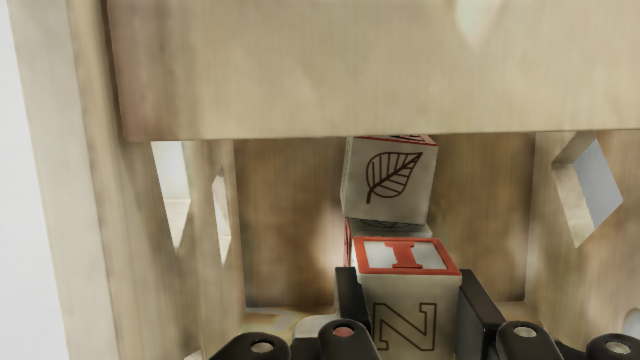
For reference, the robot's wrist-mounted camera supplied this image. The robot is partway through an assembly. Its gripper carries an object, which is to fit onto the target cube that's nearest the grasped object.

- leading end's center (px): (393, 278)
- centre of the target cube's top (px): (389, 270)
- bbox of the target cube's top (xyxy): [346, 231, 434, 308]
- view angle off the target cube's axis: 25°
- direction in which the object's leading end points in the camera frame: [-0.01, -0.25, 0.97]
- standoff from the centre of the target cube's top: 0.015 m
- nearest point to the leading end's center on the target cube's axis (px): (394, 288)
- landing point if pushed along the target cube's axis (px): (388, 261)
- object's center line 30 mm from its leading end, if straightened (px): (407, 323)

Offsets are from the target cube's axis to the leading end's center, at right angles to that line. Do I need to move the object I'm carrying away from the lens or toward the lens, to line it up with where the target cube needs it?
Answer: I need to move it away from the lens.

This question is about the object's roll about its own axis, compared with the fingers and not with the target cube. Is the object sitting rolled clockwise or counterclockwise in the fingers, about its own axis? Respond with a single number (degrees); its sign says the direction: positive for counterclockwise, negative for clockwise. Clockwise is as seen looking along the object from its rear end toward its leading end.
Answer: -1

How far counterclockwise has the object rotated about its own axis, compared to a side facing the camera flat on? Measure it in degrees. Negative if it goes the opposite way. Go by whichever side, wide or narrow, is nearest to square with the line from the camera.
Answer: -20

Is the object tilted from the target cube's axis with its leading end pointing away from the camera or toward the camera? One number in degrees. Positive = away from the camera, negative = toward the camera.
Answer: 0

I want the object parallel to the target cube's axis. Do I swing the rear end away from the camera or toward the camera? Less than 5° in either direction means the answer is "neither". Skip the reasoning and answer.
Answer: neither
